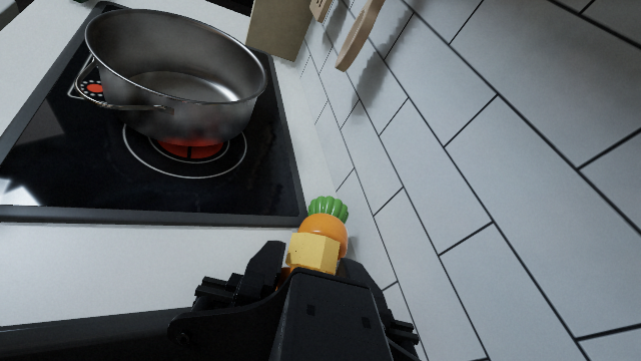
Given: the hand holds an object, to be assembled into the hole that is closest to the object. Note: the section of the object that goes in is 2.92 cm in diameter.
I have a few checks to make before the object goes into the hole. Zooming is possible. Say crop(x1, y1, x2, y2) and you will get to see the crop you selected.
crop(250, 160, 370, 280)
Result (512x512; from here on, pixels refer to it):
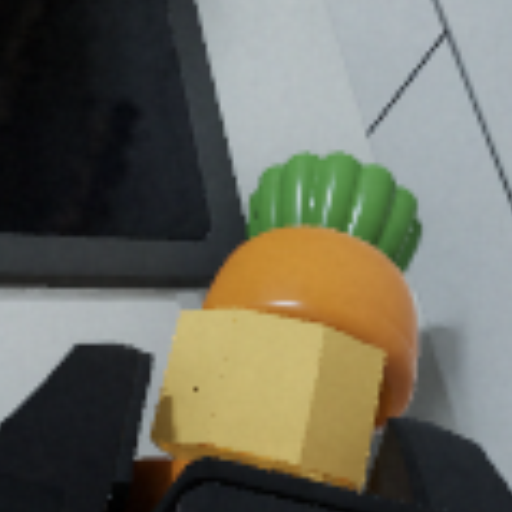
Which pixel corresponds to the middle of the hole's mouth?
[297, 385]
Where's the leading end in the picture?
[283, 340]
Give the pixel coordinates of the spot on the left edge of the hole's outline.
[203, 362]
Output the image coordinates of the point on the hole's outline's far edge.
[285, 433]
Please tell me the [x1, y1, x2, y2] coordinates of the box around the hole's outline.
[204, 328, 392, 437]
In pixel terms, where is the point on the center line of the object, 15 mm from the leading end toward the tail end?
[260, 446]
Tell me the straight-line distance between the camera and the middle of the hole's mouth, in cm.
19.1 cm
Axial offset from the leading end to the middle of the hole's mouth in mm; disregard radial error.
6 mm
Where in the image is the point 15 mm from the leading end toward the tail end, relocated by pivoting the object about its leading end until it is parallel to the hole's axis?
[260, 433]
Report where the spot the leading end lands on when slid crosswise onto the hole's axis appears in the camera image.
[289, 420]
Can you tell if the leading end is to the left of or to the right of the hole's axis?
Left
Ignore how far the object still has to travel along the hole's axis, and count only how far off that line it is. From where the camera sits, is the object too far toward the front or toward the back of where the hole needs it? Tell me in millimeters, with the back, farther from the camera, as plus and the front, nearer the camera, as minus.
-21 mm
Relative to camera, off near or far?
Near
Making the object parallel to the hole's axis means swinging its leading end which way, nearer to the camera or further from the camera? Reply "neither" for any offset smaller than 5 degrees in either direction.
Further
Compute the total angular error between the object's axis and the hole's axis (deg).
21.7 degrees
